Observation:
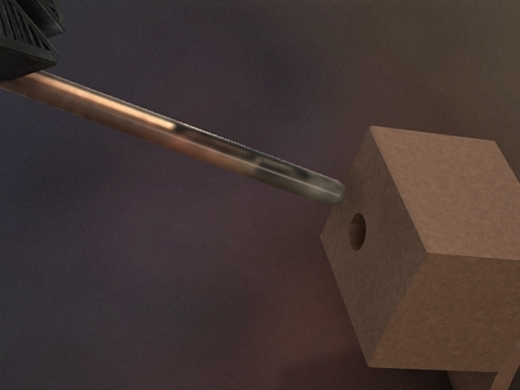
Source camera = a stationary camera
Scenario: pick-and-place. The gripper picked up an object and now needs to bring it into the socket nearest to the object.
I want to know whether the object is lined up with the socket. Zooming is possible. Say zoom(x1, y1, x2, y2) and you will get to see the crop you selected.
zoom(200, 100, 380, 280)
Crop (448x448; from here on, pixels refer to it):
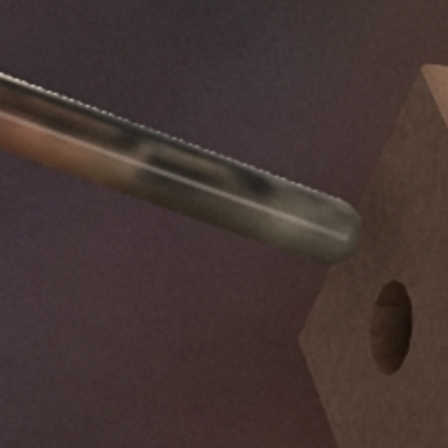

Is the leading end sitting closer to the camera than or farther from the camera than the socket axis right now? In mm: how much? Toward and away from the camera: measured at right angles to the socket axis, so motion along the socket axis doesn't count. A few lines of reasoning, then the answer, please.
Leading end at (349, 239), socket at (391, 327)
Gap along the axis ≈ 9.3 mm
Pushed straight in, it lands at (424, 246)
Its miss has a component of 25.6 px closer to the camera
Scale that way ≈ 3.89 px/mm
Offset = 25.6 / 3.89 = 6.6 mm
So: 6.6 mm closer

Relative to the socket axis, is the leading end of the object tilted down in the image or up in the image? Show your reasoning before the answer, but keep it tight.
Leading end at (349, 239)
30 mm back along its center line: (111, 152)
If it were straight, that would be at (96, 213)
The difference has a component of 62.7 px up in the image
At about 9.31 px/mm, that's 62.7 / 9.31 = 6.7 mm
Its back end leans asin(6.7 / 30) = 13° that way, so its leading end points down in the image
So: Down
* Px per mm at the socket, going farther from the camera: 3.8
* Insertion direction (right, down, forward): [0.93, 0.09, 0.35]
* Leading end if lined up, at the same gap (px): (317, 321)
